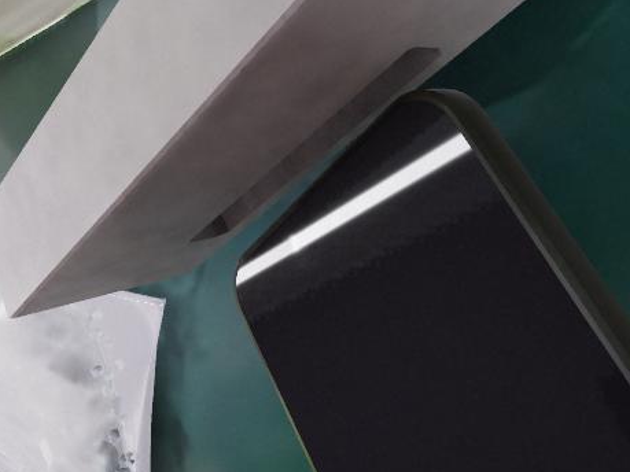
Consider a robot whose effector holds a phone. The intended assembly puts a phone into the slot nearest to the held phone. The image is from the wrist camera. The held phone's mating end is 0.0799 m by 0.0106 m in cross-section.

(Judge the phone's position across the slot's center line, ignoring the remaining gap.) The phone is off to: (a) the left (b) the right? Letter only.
b
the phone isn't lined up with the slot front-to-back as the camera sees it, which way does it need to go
forward, toward the camera
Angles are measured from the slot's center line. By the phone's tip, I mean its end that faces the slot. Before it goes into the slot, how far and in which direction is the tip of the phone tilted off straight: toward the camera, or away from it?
4° away from the camera
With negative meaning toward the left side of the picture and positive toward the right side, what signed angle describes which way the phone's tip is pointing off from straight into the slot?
-3°
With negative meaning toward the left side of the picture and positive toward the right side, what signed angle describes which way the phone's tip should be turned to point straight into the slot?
+3°
